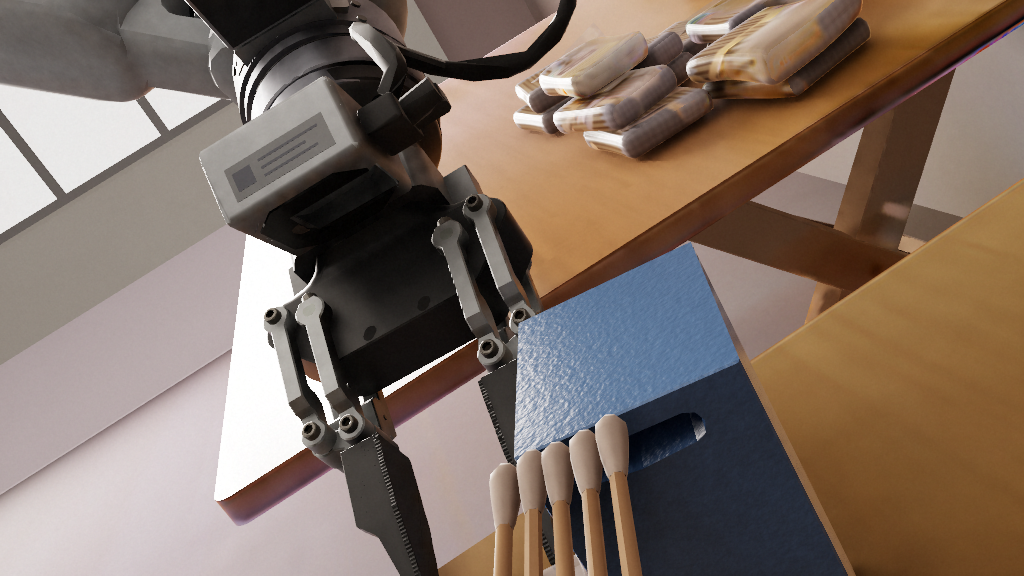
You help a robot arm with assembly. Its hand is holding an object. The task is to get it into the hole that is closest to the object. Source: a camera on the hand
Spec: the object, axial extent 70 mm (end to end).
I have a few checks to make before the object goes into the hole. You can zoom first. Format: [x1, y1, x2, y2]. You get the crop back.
[210, 56, 730, 576]
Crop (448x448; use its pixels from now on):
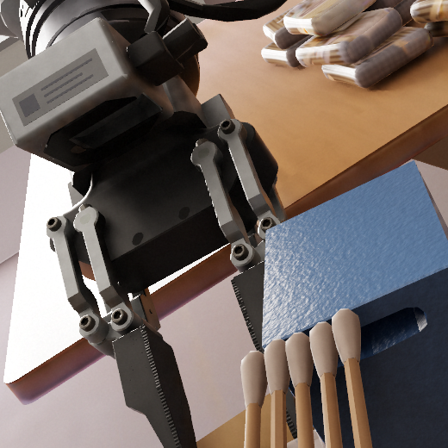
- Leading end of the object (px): (301, 334)
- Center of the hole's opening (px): (367, 341)
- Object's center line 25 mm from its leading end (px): (307, 437)
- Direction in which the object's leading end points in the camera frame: [0.02, -0.41, 0.91]
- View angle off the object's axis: 34 degrees
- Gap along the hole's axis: 0.31 cm
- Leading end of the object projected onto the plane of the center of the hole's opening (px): (301, 324)

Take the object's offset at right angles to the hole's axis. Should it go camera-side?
No.

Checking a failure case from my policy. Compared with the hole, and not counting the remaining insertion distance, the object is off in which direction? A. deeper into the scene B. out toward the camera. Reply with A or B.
B
